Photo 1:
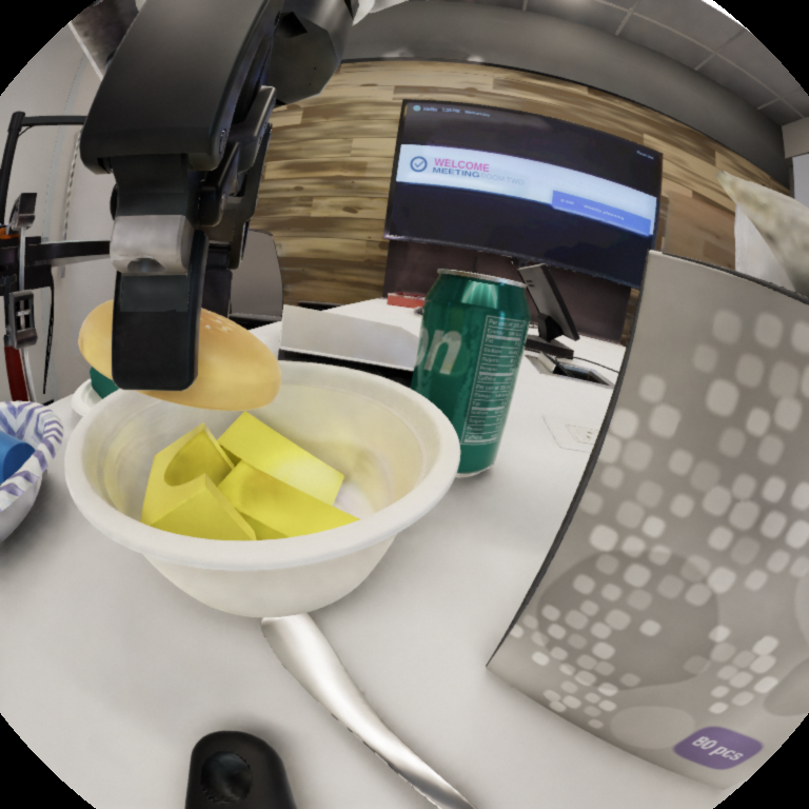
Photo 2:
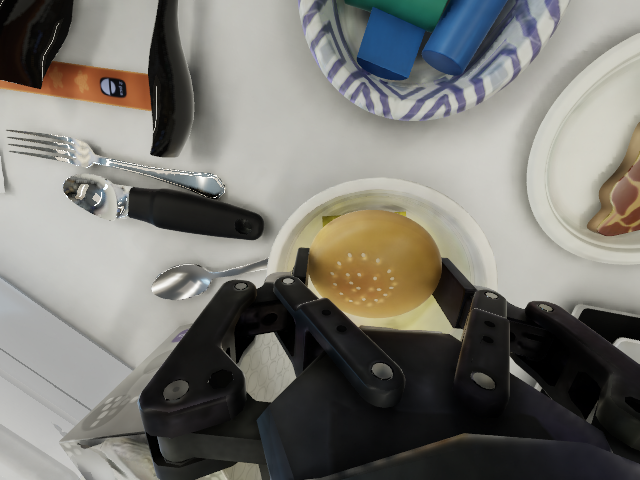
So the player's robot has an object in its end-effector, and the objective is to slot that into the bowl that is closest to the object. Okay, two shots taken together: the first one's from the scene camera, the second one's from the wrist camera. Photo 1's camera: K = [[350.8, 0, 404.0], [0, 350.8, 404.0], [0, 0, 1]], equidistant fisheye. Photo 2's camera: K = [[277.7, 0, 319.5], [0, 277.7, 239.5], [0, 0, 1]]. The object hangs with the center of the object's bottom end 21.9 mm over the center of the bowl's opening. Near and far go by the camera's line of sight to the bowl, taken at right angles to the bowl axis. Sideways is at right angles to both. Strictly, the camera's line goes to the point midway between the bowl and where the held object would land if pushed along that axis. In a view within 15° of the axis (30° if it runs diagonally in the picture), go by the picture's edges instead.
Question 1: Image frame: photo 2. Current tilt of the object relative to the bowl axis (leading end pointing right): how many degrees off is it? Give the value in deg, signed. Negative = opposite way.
2
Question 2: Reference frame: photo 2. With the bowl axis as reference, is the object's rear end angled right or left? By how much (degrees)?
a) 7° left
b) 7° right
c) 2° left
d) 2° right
c
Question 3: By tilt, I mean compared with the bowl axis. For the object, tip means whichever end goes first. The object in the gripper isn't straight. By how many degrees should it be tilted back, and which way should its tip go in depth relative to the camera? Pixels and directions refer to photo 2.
20°, tip away from the camera
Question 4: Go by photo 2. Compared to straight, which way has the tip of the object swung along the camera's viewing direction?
Toward the camera
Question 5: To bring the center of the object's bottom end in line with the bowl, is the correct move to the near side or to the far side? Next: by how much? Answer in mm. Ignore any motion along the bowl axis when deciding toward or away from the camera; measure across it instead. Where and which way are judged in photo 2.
far side, 29.8 mm
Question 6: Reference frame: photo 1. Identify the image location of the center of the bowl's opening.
(258, 412)
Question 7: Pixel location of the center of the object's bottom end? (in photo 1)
(178, 363)
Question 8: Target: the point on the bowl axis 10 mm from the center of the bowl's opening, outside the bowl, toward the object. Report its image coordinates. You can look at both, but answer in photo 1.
(258, 388)
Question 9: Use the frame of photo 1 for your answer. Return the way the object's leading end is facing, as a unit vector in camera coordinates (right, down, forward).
[-0.42, 0.89, 0.18]
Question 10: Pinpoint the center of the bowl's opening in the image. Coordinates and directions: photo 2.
(374, 291)
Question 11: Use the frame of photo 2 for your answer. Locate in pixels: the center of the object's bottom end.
(371, 264)
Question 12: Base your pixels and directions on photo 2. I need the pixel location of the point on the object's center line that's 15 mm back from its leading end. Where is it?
(371, 283)
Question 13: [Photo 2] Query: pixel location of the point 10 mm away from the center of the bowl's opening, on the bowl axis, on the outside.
(375, 299)
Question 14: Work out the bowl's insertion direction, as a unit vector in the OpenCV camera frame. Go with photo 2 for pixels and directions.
[0.15, -0.31, 0.94]
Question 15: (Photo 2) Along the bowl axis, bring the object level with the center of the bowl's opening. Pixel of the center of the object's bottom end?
(371, 251)
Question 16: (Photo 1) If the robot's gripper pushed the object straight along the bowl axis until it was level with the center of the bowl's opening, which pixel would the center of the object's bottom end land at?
(184, 421)
